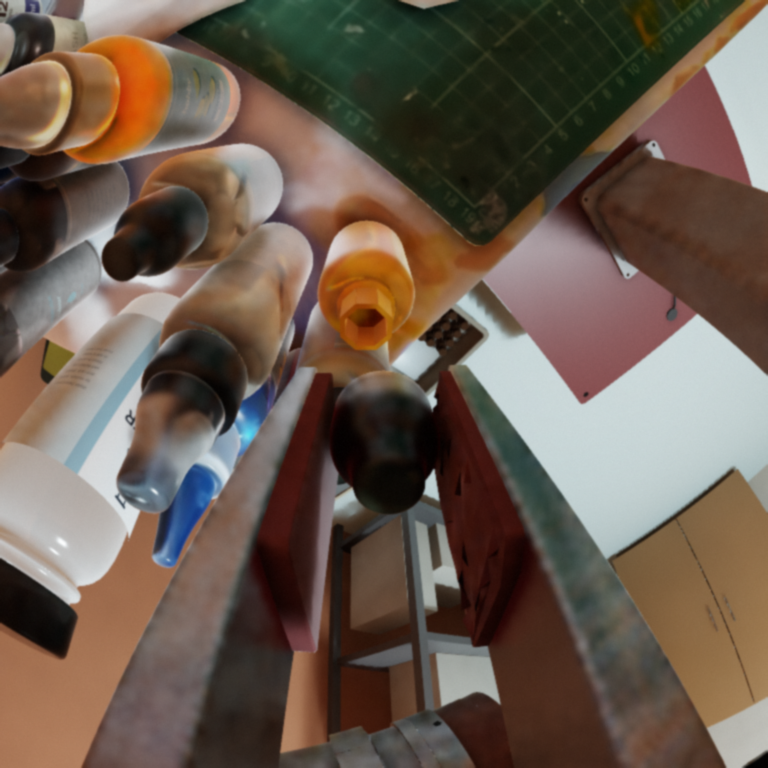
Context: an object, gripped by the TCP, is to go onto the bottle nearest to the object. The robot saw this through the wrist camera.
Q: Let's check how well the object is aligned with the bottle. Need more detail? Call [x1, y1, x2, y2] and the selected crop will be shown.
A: [180, 210, 570, 600]
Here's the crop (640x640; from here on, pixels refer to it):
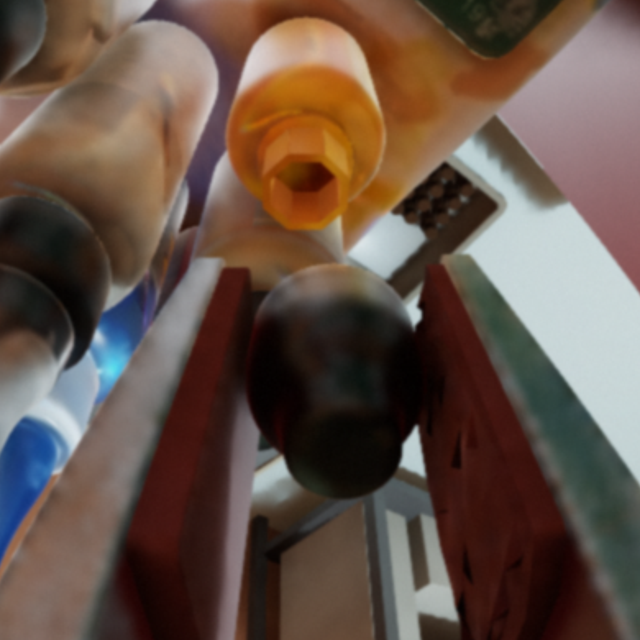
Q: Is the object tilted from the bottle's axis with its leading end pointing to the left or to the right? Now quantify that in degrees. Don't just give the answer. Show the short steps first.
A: Leading end at (332, 339)
20 mm back along its center line: (338, 426)
If it were straight, that would be at (339, 473)
The difference has a component of 1.0 px to the left
At about 10.54 px/mm, that's 1.0 / 10.54 = 0.1 mm
Its tail end leans asin(0.1 / 20) = 0° that way
Final answer: 0°
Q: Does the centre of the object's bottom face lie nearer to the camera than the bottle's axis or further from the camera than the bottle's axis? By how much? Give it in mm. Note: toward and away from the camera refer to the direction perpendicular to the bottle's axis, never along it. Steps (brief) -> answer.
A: Leading end at (332, 339), bottle at (305, 193)
Gap along the axis ≈ 34.5 mm
Pushed straight on, it lands at (325, 200)
Its miss has a component of 7.6 px further from the camera
Scale that way ≈ 5.35 px/mm
Offset = 7.6 / 5.35 = 1.4 mm
Final answer: 1.4 mm further
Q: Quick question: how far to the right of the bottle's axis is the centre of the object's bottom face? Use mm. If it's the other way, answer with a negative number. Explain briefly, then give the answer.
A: Leading end at (332, 339), bottle at (305, 193)
Gap along the axis ≈ 34.5 mm
Pushed straight on, it lands at (325, 200)
Its miss has a component of 19.6 px to the right
Scale that way ≈ 6.11 px/mm
Offset = 19.6 / 6.11 = 3.2 mm
Final answer: 3.2
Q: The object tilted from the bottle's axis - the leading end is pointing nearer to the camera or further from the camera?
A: further
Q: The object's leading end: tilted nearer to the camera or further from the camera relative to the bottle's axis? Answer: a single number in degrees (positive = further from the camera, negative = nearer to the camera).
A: 18
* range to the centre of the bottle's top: 10.5 cm
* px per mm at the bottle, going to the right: 6.1
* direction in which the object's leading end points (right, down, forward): [-0.03, -0.32, 0.95]
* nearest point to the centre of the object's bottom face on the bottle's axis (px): (305, 331)
